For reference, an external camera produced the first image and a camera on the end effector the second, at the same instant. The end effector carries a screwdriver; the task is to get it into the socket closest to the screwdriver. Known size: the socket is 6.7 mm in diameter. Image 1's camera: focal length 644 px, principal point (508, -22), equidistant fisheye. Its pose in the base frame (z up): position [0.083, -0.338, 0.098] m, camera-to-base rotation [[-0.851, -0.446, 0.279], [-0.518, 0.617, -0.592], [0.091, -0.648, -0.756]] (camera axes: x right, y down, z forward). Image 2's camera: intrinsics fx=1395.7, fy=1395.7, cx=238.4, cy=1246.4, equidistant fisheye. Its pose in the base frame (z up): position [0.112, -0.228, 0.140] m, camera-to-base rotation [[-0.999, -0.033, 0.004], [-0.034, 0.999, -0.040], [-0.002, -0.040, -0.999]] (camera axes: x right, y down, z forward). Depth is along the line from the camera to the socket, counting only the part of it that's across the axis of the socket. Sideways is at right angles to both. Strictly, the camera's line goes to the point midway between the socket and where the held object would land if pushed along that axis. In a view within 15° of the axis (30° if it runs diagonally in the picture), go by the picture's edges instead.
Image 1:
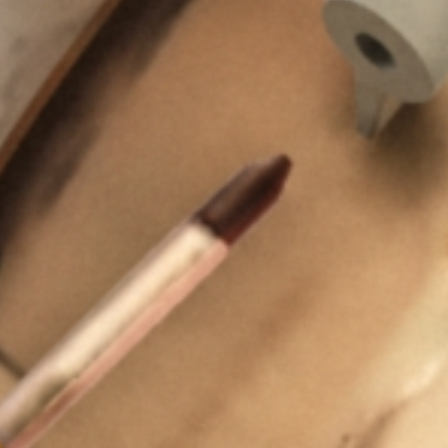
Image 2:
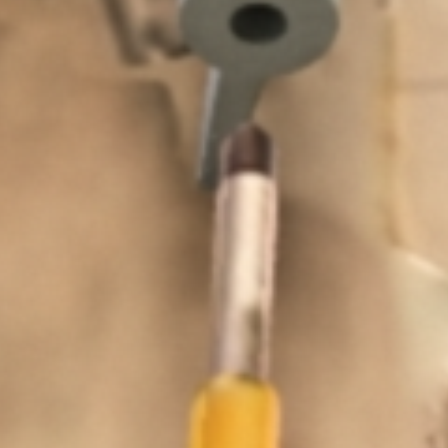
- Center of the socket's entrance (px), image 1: (375, 52)
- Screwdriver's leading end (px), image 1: (286, 159)
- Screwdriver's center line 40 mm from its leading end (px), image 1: (45, 394)
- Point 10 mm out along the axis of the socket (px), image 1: (324, 108)
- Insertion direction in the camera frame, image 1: [0.52, -0.62, 0.59]
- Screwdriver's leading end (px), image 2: (250, 128)
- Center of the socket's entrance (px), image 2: (258, 23)
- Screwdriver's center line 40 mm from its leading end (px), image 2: (238, 345)
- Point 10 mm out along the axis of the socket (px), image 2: (256, 73)
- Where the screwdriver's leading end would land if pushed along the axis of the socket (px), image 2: (255, 39)
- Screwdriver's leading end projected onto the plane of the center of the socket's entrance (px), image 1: (374, 62)
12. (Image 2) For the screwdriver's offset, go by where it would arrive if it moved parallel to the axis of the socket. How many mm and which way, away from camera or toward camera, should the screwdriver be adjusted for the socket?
2.5 mm toward the camera.
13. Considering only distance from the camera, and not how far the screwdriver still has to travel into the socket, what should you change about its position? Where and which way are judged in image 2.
Move it closer to the camera
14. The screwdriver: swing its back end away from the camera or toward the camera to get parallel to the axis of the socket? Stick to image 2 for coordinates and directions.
Away
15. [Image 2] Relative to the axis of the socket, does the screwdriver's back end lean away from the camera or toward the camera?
Toward
